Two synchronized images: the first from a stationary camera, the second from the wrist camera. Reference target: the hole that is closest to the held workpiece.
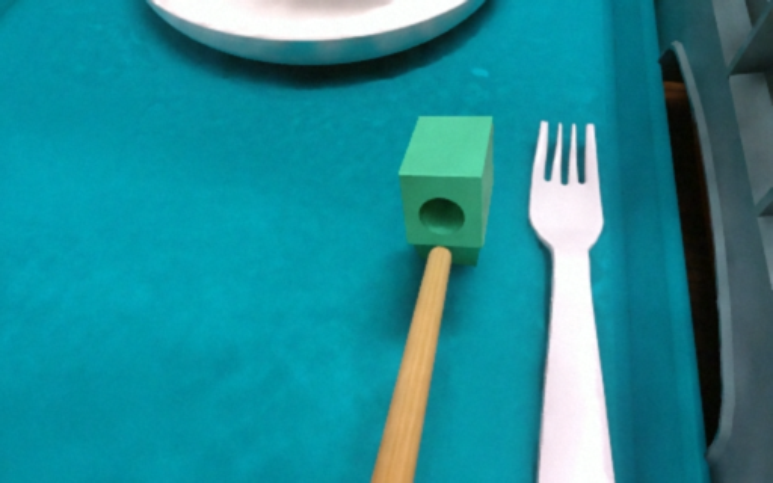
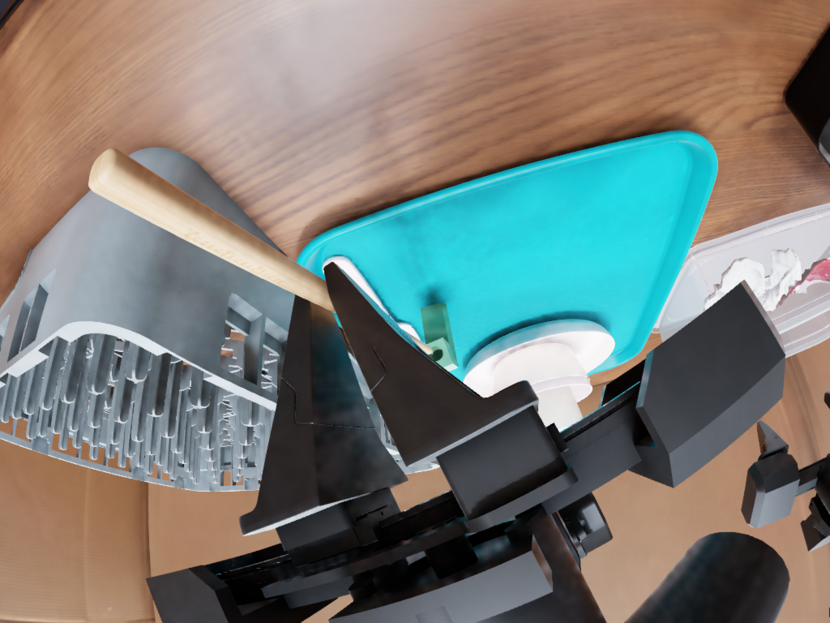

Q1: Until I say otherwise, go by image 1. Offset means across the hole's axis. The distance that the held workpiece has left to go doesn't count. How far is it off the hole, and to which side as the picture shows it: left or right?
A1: 1.8 mm to the right
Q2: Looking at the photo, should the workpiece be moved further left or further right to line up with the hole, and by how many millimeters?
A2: Further left, 1.8 mm
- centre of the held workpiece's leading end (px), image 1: [440, 253]
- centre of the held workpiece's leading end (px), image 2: [429, 350]
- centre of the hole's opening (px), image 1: [441, 216]
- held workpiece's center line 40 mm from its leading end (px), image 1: [409, 401]
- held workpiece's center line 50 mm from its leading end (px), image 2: [410, 340]
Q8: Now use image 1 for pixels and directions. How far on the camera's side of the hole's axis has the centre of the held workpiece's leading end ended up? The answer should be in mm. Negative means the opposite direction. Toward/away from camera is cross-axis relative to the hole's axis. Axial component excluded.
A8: -0.6
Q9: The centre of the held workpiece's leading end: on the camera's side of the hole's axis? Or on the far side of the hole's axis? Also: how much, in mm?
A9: far side, 0.6 mm
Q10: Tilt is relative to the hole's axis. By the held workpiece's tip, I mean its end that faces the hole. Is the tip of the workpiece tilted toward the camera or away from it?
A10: away
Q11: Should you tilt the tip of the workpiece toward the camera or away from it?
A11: toward
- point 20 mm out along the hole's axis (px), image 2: [429, 349]
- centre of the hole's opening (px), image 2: [435, 353]
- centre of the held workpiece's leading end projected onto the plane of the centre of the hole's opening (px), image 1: [448, 220]
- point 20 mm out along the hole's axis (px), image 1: [427, 274]
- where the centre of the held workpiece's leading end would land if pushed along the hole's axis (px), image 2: [433, 353]
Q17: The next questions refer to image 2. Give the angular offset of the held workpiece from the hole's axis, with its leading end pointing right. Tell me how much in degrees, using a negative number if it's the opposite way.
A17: 0
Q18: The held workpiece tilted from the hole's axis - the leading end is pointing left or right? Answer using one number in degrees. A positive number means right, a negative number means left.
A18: 0
